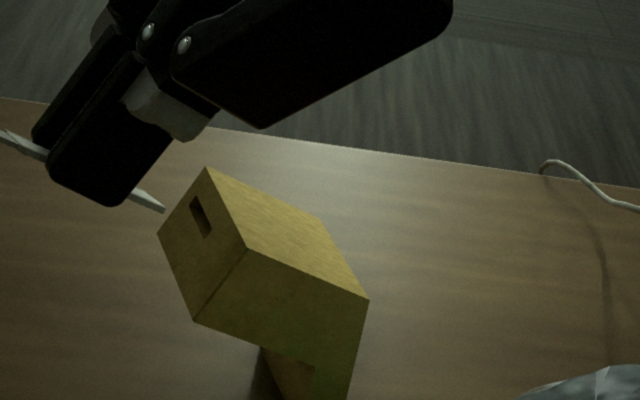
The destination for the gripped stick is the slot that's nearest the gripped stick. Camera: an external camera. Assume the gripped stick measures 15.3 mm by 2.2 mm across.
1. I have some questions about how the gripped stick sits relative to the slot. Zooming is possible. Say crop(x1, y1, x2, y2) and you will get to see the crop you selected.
crop(0, 80, 300, 380)
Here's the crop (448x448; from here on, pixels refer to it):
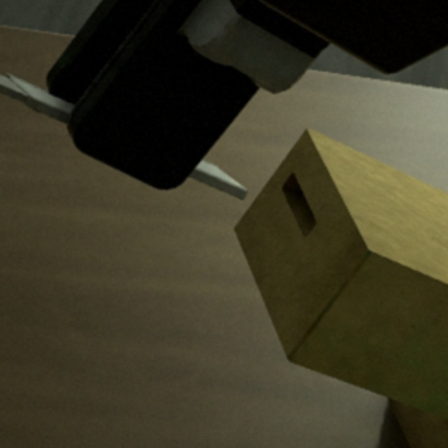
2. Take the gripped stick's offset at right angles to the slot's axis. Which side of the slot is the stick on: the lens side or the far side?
the lens side
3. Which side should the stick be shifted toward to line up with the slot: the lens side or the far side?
the far side
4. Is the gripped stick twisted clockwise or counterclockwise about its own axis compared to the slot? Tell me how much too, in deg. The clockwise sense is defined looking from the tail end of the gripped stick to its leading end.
17° counterclockwise
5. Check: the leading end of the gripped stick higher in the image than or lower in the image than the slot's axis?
lower
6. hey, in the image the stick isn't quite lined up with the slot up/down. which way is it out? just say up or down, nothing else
down
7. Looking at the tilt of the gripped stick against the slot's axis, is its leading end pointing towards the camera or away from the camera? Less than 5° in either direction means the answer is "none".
none
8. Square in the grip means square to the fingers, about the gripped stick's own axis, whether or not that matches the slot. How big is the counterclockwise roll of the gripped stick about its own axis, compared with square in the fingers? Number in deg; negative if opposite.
16
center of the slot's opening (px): (298, 204)
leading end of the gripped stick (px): (231, 183)
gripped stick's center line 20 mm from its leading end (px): (138, 143)
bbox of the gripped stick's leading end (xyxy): [211, 165, 251, 202]
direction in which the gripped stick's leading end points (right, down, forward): [0.72, 0.35, 0.60]
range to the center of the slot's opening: 31.7 cm
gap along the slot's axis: 17.1 mm
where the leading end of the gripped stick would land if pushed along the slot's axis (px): (306, 215)
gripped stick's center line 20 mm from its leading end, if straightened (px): (137, 143)
